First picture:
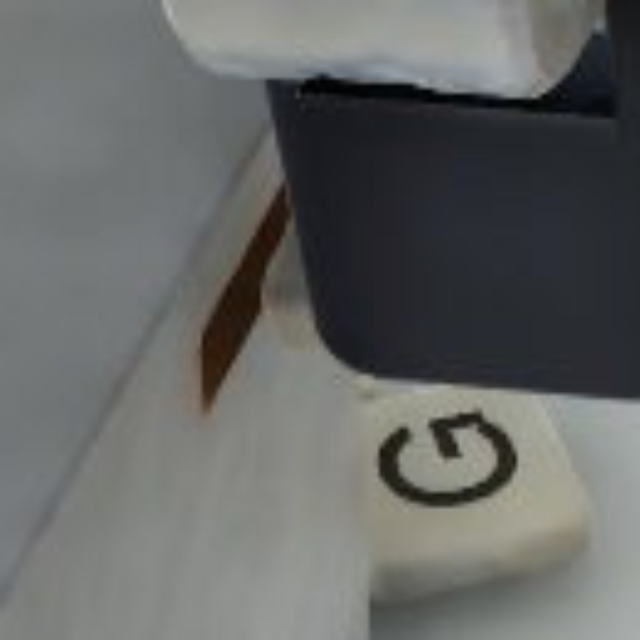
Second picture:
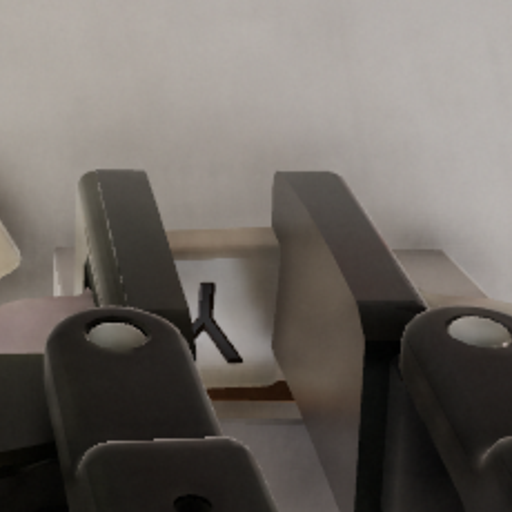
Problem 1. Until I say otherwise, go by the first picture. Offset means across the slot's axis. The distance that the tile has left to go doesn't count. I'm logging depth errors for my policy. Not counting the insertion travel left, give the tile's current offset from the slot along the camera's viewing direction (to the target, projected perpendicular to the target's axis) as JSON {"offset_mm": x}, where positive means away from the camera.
{"offset_mm": 2.4}
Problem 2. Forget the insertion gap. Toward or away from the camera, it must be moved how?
Toward the camera
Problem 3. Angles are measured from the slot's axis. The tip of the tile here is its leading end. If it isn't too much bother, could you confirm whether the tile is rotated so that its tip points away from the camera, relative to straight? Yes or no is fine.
Yes
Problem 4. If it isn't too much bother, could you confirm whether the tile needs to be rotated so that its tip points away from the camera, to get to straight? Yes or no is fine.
No
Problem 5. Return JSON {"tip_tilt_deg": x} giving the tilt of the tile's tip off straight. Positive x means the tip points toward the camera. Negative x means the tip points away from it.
{"tip_tilt_deg": -11}
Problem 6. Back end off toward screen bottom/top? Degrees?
Toward screen top, 11°
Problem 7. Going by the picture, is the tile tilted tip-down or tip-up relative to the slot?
tip-down
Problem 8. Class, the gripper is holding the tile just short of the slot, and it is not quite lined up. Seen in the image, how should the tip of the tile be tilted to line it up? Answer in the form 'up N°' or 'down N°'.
up 11°
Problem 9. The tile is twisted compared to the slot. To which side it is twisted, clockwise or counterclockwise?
Counterclockwise
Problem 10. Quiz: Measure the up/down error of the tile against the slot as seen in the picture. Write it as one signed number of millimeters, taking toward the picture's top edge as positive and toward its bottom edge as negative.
+3.7 mm
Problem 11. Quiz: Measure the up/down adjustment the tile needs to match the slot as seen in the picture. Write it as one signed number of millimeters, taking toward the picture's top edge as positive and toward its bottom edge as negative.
-3.7 mm
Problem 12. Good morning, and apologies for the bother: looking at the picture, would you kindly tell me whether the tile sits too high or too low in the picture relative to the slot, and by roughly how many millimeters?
Too high, by 3.7 mm
